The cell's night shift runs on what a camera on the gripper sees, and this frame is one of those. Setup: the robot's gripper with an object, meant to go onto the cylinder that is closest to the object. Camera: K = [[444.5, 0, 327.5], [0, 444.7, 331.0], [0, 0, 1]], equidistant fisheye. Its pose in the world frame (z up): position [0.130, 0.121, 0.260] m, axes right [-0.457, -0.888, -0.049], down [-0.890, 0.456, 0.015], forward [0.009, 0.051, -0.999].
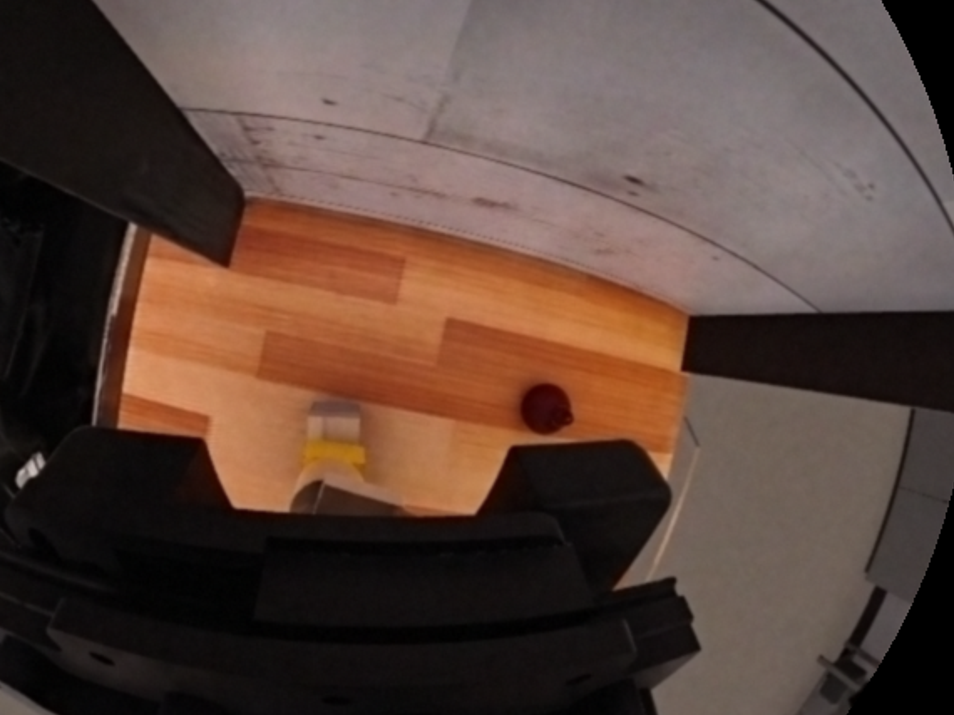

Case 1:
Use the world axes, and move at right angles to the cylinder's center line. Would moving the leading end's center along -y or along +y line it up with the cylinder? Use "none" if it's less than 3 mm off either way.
+y
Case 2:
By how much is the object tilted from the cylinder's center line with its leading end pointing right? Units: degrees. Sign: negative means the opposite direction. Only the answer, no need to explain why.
1
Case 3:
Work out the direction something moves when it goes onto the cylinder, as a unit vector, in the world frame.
[0.00, 0.00, -1.00]
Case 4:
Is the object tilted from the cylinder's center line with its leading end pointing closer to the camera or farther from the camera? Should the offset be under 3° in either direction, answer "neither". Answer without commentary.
neither
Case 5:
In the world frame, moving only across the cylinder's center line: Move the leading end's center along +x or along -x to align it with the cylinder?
+x
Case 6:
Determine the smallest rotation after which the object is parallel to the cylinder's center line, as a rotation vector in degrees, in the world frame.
[1, 0, 0]
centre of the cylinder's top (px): [327, 514]
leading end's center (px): [352, 514]
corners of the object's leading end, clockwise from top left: [326, 470], [401, 492], [375, 555], [304, 534]
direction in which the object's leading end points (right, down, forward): [0.06, -0.01, 1.00]
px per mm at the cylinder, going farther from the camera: 2.3
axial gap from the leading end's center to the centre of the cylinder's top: 0.32 cm
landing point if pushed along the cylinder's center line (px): [352, 511]
